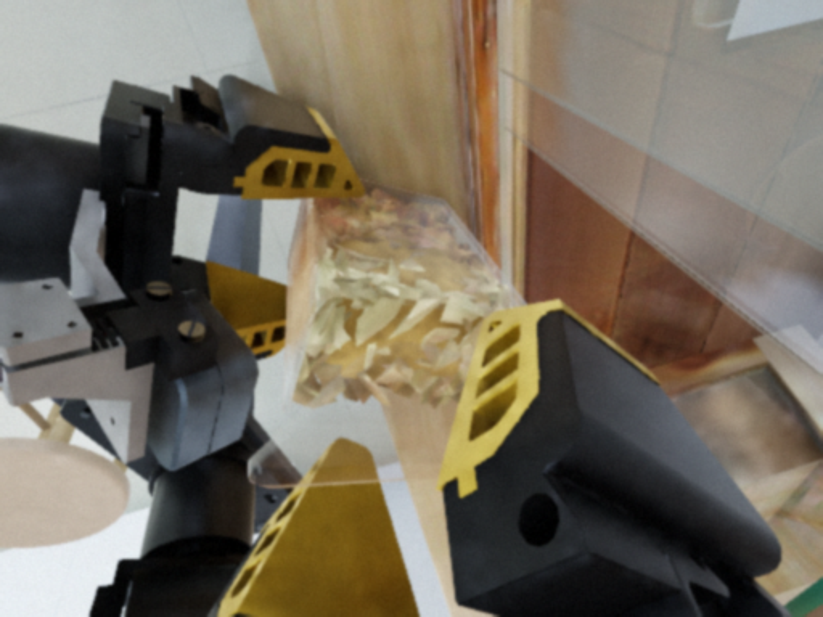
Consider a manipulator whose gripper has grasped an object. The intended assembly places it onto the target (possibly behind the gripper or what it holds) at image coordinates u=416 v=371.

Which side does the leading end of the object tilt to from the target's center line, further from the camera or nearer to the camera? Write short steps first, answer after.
If it were straight, the object would be seen about 56° from end-on
It's seen about 70° from end-on
Its tail end leans 70 - 56 = 14° further from the camera, so its leading end points nearer to the camera
=> Nearer

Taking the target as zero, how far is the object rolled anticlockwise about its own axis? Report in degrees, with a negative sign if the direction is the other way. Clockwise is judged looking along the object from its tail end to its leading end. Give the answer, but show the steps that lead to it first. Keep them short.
Across its leading end, its midline runs from [368, 466] to [513, 363]
Matched to the target, that would run from [393, 463] to [486, 361]
So it's rolled about 17° clockwise
=> -17

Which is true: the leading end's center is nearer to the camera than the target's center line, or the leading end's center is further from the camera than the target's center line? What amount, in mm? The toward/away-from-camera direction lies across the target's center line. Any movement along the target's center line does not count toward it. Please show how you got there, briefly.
Leading end at [432, 420], target at [416, 371]
Gap along the axis ≈ 33.2 mm
Pushed straight on, it lands at [407, 347]
Its miss has a component of 26.2 px nearer to the camera
Scale that way ≈ 1.81 px/mm
Offset = 26.2 / 1.81 = 14.5 mm
=> Nearer, 14.5 mm

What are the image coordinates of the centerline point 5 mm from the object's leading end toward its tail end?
[437, 436]

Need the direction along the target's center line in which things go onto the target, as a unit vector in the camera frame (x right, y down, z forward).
[-0.23, -0.62, 0.75]

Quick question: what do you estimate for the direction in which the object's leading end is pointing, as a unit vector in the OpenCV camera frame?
[-0.29, -0.77, 0.56]
